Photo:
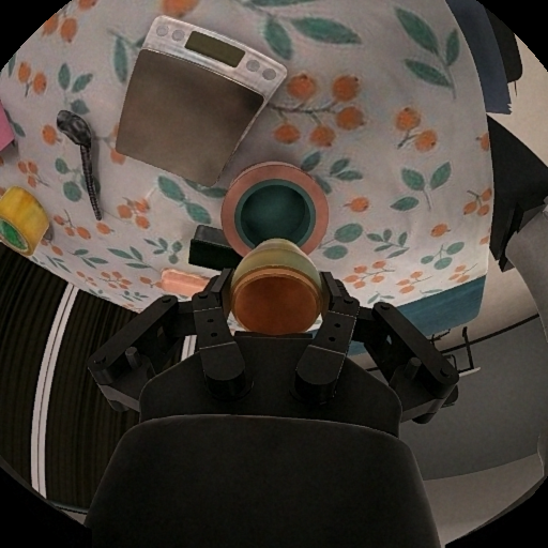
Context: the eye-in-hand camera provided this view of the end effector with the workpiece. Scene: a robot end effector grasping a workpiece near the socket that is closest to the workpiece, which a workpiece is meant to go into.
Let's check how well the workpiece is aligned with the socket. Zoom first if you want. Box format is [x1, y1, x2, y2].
[180, 170, 400, 390]
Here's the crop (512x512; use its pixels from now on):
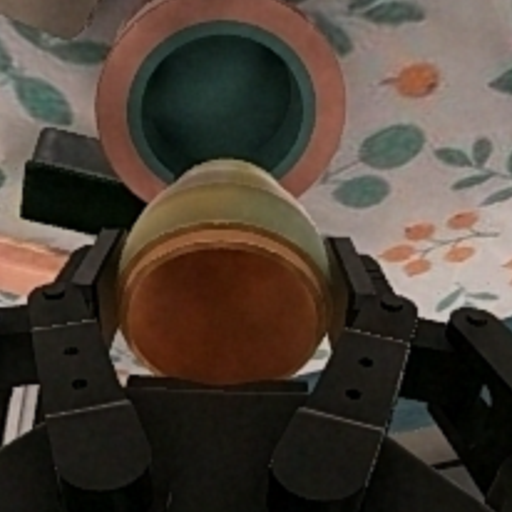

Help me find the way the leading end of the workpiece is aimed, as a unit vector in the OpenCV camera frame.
[0.03, -0.54, 0.84]

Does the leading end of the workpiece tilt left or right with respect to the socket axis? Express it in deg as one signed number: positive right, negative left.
5

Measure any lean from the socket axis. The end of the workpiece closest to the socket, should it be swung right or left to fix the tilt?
It should be swung left.

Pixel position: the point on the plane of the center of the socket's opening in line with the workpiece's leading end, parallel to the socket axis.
(221, 177)

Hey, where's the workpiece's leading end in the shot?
(227, 213)

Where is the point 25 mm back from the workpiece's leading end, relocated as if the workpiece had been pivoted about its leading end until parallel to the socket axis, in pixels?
(233, 256)

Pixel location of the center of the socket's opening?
(222, 114)

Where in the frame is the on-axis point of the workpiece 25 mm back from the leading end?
(225, 257)

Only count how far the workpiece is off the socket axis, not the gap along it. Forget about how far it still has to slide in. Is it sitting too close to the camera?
No

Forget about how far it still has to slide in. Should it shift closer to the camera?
Yes

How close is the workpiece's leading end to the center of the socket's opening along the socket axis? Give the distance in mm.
Hard to tell from this far: about 13 to 33 mm. A closer look would settle it.

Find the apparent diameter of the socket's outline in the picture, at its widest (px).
163 px

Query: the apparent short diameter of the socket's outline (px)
152 px
